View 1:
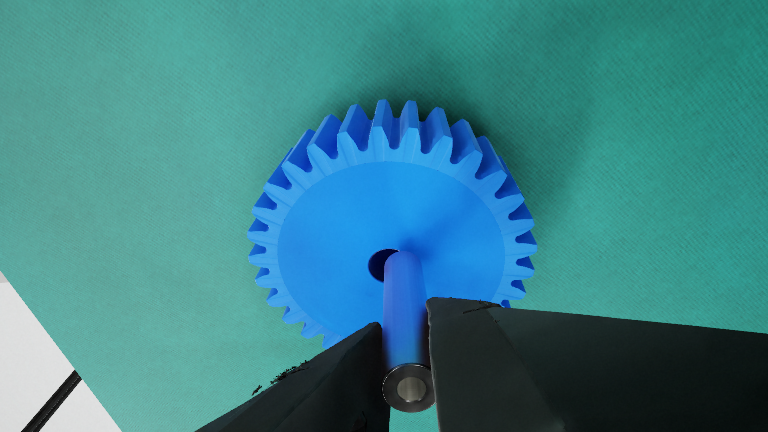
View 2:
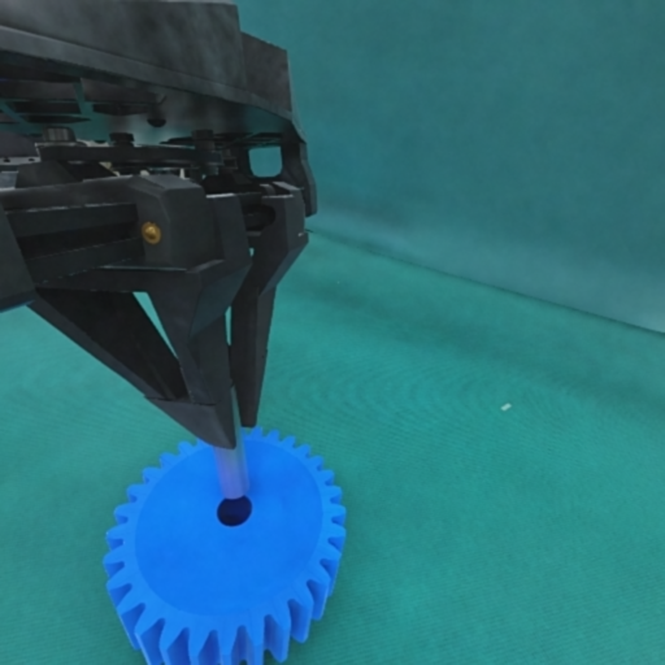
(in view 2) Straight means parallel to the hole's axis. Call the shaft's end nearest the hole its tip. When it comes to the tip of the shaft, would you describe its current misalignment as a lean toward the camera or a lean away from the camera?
Toward
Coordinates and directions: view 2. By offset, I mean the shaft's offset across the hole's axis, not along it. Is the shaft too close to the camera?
No.
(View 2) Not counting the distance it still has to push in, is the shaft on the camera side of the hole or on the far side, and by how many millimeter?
On the far side, 6.1 mm.
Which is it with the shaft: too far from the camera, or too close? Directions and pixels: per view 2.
Too far from the camera, 6.1 mm.
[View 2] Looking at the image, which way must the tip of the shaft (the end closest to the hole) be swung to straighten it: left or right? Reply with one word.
left
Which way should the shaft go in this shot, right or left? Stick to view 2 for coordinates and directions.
It should go left.
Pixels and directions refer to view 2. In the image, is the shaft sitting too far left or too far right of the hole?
Right
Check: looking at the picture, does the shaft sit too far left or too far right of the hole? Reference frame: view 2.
Too far right
